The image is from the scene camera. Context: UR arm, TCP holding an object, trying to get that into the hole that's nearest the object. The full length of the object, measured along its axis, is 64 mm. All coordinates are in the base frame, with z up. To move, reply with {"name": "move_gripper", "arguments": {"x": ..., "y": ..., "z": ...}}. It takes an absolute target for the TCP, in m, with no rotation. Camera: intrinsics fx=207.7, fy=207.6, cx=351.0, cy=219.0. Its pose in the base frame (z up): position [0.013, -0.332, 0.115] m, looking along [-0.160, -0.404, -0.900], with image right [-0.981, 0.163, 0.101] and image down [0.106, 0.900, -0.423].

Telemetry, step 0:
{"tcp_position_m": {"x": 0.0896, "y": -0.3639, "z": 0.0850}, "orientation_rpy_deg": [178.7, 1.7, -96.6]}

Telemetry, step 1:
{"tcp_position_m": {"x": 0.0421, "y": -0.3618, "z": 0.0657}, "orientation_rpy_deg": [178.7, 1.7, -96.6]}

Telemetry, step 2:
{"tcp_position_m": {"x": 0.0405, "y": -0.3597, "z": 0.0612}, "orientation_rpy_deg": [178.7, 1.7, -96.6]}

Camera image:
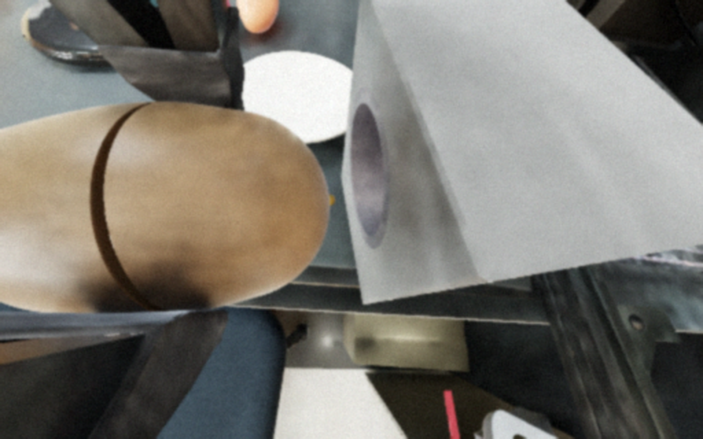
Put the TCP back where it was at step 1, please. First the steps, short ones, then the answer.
Now at {"x": 0.0405, "y": -0.3597, "z": 0.0612}
Move by {"x": 0.0016, "y": -0.0021, "z": 0.0045}
x: 0.0405 + 0.0016 = 0.0421
y: -0.3597 - 0.0021 = -0.3618
z: 0.0612 + 0.0045 = 0.0657
So: {"name": "move_gripper", "arguments": {"x": 0.0421, "y": -0.3618, "z": 0.0657}}
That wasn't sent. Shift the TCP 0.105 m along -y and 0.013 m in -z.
{"name": "move_gripper", "arguments": {"x": 0.0405, "y": -0.4647, "z": 0.0482}}
